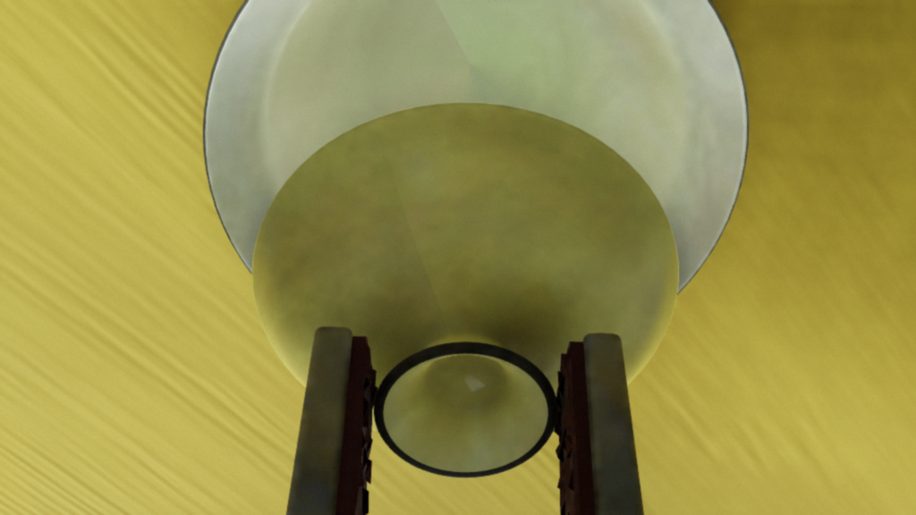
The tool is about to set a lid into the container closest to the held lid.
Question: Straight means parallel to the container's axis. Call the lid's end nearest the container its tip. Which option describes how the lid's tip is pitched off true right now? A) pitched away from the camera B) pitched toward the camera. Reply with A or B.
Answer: B
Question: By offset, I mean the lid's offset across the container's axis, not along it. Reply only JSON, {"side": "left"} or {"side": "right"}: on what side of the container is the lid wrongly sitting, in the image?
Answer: {"side": "left"}
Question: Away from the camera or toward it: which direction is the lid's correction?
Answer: Toward the camera.
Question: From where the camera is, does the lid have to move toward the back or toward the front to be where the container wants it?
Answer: front
